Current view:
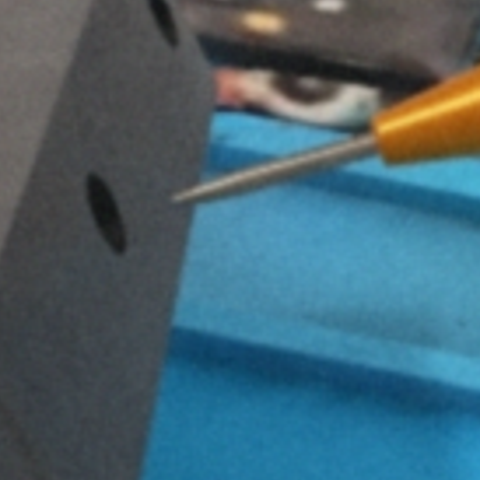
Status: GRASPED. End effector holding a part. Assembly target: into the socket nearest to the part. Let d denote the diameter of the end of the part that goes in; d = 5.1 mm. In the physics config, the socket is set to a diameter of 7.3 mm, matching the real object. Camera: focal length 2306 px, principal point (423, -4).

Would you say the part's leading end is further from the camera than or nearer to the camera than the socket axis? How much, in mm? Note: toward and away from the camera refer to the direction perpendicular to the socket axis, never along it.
further, 3.2 mm

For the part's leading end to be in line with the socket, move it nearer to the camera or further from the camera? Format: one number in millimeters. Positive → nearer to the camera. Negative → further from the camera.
3.2

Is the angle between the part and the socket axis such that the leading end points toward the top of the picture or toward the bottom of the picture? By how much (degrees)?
up, 5°

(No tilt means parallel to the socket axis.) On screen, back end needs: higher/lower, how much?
Higher, 5°

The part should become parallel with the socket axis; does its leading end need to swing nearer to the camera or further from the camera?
further

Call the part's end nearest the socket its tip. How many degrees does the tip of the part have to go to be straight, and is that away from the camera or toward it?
10°, away from the camera

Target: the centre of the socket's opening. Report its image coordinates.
(106, 214)

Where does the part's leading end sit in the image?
(171, 202)

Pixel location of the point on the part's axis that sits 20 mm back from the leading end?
(399, 136)

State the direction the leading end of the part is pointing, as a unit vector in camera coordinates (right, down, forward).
[-0.96, 0.28, -0.04]

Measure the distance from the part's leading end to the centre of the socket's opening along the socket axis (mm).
4.7 mm

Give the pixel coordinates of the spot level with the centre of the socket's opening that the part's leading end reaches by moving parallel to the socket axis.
(121, 222)
